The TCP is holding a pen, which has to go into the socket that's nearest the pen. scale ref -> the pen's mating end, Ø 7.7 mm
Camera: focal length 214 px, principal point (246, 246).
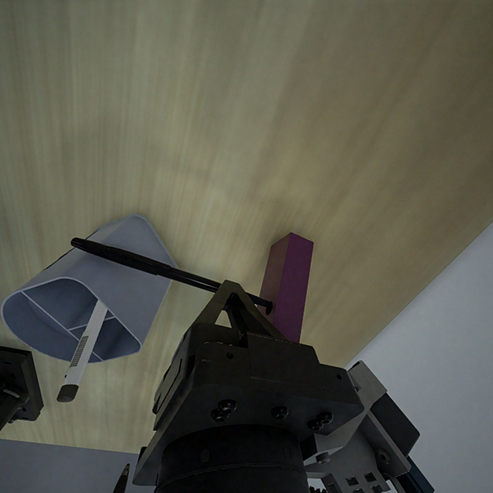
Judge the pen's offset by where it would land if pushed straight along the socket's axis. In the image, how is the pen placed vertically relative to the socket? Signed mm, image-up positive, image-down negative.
+2.8 mm
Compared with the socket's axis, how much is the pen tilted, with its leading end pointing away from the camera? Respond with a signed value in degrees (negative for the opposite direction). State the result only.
0
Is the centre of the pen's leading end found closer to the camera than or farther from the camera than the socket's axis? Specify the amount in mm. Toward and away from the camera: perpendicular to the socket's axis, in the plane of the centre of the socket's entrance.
1.5 mm closer
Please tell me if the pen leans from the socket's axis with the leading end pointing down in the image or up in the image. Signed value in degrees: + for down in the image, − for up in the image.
-1
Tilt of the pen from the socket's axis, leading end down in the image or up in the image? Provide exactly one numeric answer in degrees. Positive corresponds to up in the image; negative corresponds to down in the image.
+1
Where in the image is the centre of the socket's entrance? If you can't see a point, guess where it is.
(269, 308)
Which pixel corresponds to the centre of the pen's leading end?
(269, 304)
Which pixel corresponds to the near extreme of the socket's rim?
(272, 309)
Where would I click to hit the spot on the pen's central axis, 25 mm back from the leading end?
(242, 295)
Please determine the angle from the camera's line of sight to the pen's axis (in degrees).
66
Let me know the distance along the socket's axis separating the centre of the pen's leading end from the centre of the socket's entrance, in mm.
1.5
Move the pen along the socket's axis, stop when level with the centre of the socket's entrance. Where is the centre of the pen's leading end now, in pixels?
(270, 305)
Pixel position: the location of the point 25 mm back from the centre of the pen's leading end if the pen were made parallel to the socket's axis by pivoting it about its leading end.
(242, 295)
